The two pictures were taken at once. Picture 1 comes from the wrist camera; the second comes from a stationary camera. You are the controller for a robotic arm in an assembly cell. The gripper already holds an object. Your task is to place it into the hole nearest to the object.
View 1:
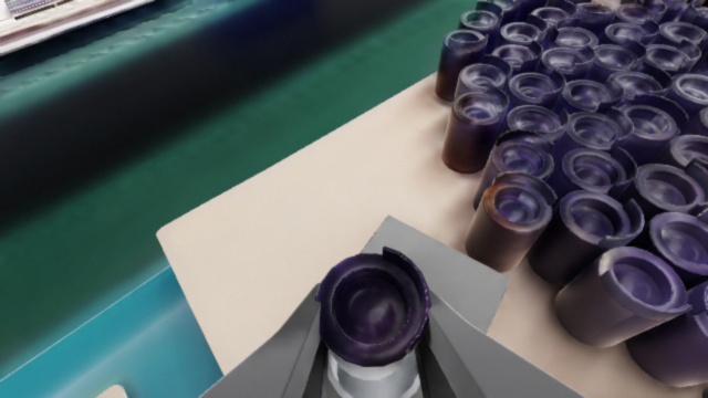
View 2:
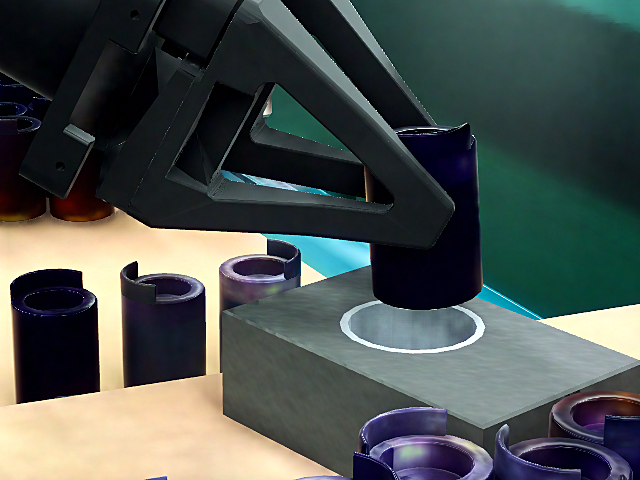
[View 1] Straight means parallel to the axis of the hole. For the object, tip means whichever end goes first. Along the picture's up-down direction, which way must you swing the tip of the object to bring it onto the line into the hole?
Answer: Downward
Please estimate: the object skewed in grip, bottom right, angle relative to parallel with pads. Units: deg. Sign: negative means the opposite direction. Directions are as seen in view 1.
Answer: 0.0
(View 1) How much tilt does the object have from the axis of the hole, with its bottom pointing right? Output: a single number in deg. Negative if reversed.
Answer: -1.6
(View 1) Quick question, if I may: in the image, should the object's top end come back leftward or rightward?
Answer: It should come back 1.6° leftward.
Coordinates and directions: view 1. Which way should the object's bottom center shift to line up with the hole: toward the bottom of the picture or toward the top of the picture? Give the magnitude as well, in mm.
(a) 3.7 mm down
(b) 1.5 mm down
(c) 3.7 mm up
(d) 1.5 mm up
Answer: a
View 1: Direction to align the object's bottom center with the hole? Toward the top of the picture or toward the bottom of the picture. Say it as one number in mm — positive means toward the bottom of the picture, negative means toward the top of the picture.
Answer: 3.7
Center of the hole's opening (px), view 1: (375, 351)
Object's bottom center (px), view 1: (369, 334)
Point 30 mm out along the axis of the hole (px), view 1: (374, 329)
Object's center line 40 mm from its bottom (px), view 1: (370, 307)
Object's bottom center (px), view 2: (427, 290)
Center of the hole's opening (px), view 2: (412, 324)
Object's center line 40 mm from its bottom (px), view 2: (419, 152)
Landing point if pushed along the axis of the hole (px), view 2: (426, 323)
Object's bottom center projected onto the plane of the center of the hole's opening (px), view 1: (369, 341)
